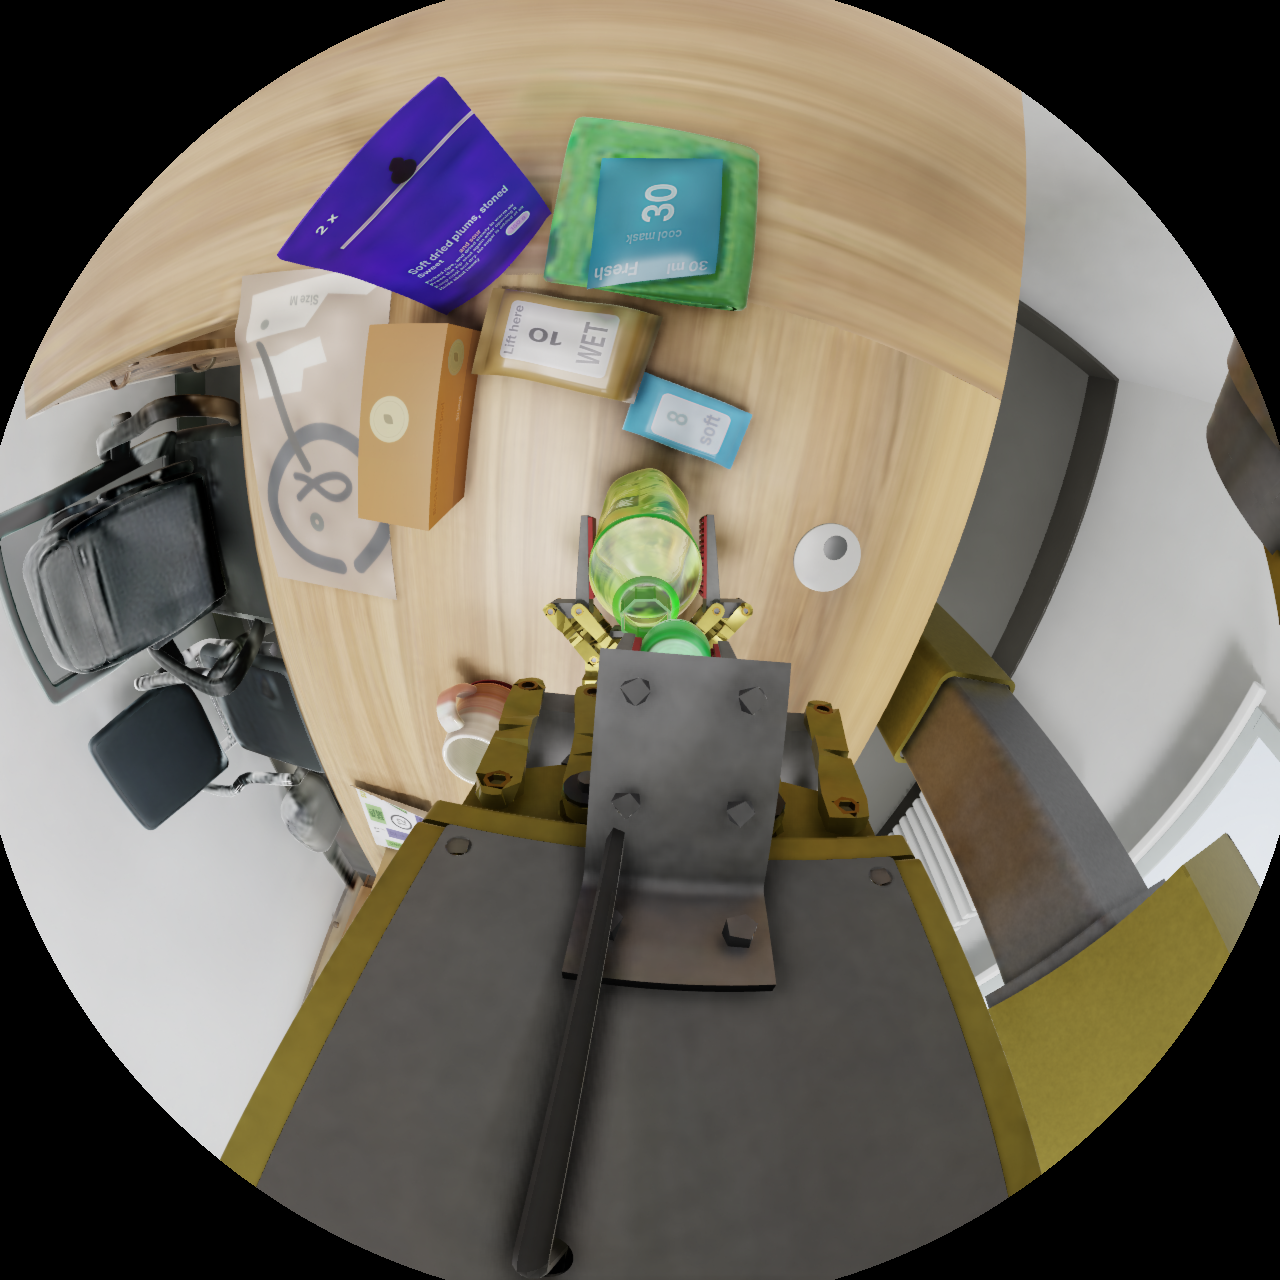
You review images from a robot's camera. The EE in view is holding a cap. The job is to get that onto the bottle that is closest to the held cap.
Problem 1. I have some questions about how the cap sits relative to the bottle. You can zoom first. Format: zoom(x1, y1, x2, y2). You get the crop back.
zoom(590, 540, 770, 720)
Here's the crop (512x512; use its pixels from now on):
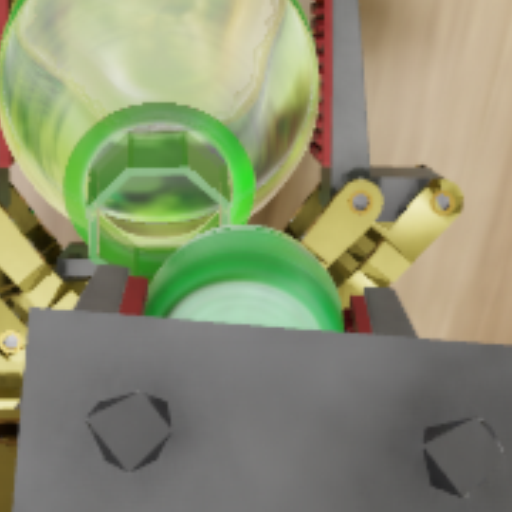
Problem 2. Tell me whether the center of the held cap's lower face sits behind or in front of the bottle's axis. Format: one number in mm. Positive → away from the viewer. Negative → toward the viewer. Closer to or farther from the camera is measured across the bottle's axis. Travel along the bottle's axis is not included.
7.3
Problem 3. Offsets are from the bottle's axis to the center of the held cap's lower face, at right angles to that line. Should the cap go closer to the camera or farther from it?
Closer
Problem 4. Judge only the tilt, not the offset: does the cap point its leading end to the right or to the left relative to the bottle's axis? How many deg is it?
4° right
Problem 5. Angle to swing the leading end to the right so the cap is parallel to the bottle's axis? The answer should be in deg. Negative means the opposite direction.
-4
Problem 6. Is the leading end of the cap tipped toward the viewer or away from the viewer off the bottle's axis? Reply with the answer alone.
away
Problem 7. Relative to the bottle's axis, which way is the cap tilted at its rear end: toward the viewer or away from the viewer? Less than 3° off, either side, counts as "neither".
toward
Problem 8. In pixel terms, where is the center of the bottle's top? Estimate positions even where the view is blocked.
(159, 231)
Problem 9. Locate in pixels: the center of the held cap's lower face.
(243, 309)
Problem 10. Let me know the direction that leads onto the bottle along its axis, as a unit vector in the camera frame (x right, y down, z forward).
[0.01, -0.52, 0.85]
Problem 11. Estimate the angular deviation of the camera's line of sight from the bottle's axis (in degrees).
29
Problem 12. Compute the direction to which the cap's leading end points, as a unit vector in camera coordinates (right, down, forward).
[0.09, -0.38, 0.92]
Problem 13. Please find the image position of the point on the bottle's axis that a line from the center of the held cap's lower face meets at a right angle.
(160, 274)
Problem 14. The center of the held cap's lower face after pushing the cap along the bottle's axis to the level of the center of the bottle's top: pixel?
(238, 266)
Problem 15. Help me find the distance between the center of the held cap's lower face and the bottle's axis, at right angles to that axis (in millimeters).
14.3
